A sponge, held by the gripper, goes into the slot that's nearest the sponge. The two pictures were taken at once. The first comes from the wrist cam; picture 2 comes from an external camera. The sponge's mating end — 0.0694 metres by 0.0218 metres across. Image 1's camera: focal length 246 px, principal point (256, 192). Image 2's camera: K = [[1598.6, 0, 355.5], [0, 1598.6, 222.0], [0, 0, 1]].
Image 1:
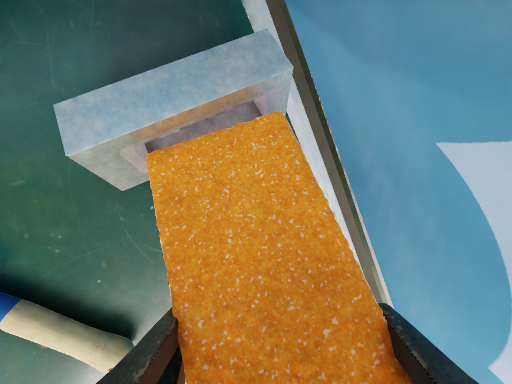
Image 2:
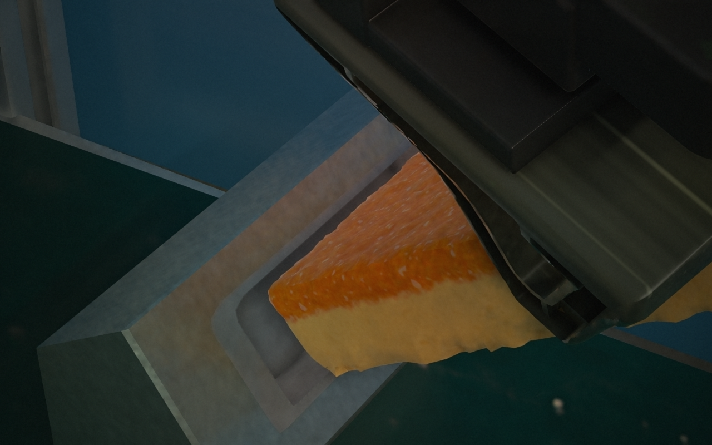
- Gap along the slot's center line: 9.2 mm
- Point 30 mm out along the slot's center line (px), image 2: (473, 236)
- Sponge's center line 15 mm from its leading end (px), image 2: (445, 222)
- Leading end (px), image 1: (218, 141)
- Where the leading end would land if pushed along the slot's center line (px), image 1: (212, 128)
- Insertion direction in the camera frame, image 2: [-0.68, 0.16, 0.72]
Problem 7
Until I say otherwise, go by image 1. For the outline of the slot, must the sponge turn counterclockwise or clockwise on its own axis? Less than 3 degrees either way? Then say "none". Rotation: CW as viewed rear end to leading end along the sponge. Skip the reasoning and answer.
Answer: none
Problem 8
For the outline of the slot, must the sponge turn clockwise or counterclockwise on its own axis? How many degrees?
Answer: Clockwise, 2 degrees
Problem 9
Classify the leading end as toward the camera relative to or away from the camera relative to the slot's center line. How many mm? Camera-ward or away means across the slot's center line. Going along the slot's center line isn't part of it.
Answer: Toward, 2.2 mm
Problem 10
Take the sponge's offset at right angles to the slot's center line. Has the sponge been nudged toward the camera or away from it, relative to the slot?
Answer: Toward it
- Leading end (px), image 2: (399, 234)
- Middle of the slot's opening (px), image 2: (365, 259)
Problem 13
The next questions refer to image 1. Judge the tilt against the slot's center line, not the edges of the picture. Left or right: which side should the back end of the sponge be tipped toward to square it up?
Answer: Right
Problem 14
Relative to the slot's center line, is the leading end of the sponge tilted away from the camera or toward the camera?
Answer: Away
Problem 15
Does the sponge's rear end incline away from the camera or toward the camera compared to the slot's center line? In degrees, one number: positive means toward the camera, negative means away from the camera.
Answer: 5
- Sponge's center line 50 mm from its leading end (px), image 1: (249, 233)
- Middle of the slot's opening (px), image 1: (207, 132)
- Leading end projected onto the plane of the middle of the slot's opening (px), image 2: (367, 241)
